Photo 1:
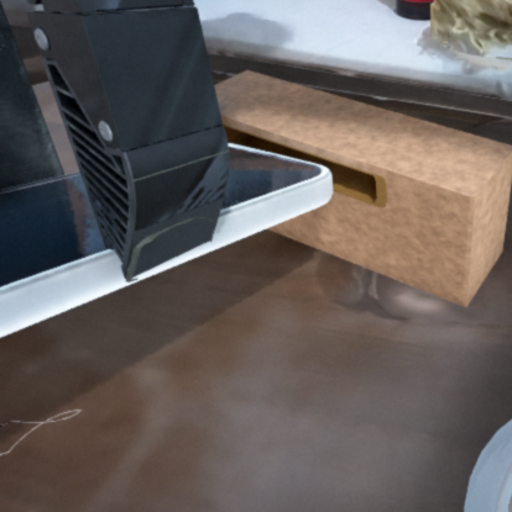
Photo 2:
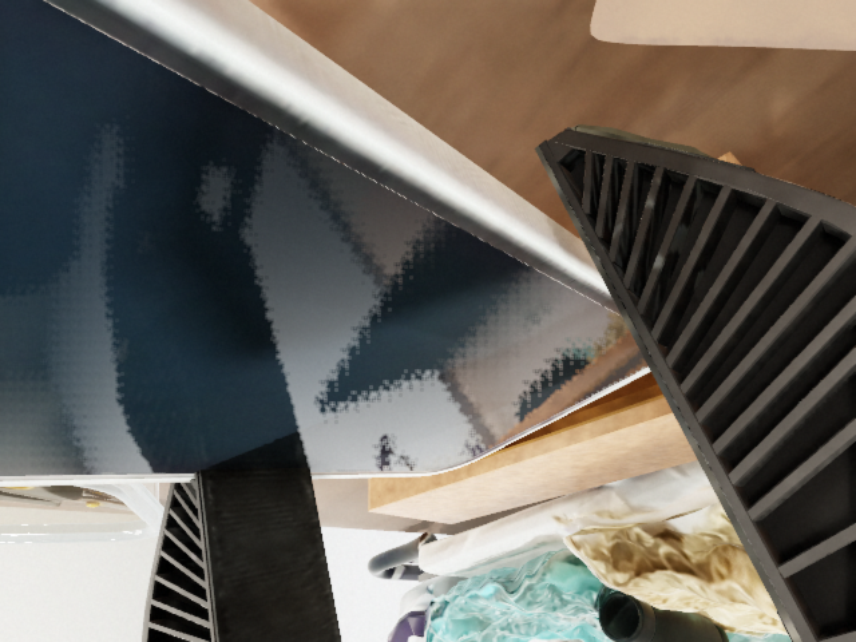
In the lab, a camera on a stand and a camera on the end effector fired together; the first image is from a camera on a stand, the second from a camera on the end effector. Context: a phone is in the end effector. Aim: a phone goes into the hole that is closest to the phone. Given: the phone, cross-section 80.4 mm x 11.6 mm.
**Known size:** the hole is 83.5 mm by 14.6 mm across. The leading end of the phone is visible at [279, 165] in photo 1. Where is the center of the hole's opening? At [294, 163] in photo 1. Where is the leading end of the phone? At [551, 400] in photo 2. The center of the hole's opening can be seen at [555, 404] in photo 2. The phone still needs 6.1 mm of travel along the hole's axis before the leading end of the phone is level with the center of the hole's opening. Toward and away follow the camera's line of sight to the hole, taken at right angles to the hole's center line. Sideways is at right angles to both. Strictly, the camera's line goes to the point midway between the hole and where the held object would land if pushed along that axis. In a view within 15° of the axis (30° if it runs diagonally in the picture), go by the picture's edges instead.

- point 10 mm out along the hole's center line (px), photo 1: [279, 174]
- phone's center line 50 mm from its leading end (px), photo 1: [163, 200]
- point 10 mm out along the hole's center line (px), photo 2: [533, 396]
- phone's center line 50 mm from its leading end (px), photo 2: [443, 380]
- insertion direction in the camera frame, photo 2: [0.73, 0.31, 0.60]
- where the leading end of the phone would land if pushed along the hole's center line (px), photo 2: [565, 406]
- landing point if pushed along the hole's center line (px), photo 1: [288, 158]
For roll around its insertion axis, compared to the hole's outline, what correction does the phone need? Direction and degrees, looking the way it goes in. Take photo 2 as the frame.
Clockwise 9°
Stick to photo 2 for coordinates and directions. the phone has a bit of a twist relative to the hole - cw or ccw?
ccw
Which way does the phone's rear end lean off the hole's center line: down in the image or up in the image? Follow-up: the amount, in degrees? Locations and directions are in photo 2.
down, 5 degrees
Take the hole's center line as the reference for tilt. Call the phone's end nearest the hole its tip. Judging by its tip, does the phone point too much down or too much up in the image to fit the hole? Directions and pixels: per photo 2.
up
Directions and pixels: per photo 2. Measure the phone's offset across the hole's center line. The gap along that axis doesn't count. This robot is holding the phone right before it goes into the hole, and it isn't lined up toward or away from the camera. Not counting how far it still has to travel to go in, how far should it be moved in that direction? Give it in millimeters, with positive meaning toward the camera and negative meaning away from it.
-3 mm
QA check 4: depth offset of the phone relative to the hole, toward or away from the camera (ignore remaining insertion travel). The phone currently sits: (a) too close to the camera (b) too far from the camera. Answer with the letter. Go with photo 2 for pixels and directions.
a
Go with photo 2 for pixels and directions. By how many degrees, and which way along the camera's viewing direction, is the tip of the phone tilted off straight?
14° away from the camera
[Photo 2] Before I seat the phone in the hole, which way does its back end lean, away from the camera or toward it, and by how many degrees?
Toward the camera, by 14 degrees.
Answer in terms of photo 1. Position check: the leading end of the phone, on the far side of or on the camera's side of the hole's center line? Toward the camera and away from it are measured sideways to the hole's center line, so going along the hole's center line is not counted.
far side
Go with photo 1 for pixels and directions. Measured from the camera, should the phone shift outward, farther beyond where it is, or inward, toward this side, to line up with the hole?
Inward
